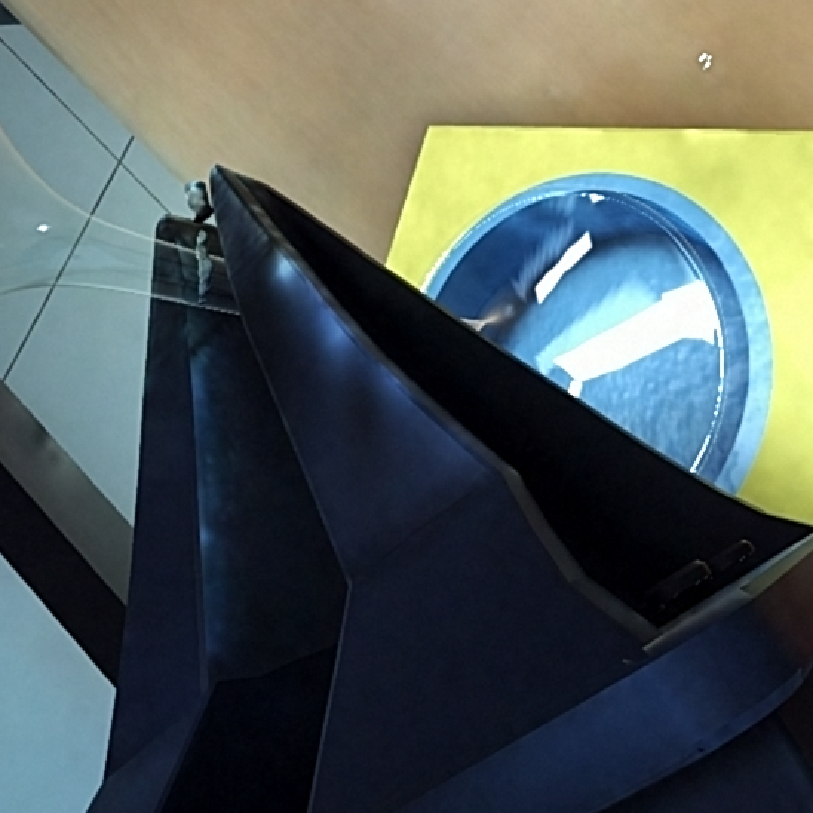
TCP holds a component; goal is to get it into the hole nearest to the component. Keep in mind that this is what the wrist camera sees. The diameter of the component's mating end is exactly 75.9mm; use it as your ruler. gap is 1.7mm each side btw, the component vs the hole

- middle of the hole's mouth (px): (558, 366)
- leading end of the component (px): (545, 363)
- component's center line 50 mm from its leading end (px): (386, 327)
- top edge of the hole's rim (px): (622, 192)
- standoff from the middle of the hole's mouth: 4.5 mm
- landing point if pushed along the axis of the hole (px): (556, 367)
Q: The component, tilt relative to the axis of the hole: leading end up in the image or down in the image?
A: up
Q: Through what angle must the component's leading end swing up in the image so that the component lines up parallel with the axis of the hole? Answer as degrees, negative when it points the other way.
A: -4
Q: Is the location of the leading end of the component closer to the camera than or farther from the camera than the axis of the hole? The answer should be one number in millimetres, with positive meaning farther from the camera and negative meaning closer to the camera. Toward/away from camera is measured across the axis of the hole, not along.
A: 0.4
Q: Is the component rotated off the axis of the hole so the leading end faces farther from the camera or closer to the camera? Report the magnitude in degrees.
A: farther, 3 degrees
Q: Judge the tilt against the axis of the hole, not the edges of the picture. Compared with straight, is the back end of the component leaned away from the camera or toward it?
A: Toward the camera
